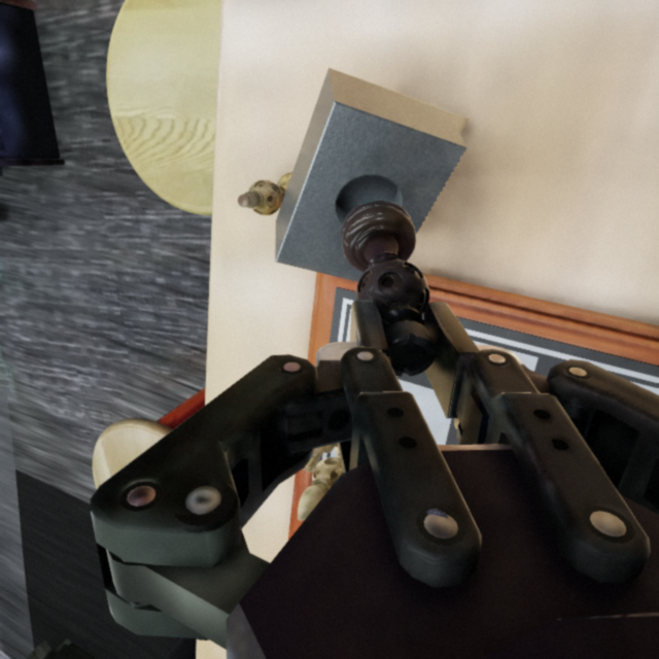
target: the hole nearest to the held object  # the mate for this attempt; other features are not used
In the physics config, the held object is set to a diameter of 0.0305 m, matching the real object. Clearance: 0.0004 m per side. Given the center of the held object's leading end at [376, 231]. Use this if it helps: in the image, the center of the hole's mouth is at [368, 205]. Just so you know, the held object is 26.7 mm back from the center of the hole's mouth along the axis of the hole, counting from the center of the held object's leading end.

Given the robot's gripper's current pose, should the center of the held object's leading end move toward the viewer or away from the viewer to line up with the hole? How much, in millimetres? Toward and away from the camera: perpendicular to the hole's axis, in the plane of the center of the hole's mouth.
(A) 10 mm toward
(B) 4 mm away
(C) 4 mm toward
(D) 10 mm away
B
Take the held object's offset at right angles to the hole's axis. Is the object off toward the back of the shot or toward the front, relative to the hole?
Toward the front
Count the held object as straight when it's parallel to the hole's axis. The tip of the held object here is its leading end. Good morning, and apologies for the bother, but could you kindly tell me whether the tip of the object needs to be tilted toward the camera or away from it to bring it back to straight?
Toward
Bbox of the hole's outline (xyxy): [335, 174, 402, 233]
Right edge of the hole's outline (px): [402, 196]
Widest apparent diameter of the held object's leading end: 72 px
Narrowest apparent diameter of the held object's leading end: 62 px
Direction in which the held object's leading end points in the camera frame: [-0.05, -0.64, 0.76]
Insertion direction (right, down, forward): [-0.07, -0.72, 0.69]
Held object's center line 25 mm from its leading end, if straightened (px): [384, 269]
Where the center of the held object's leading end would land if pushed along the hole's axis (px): [368, 196]
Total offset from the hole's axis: 4 mm
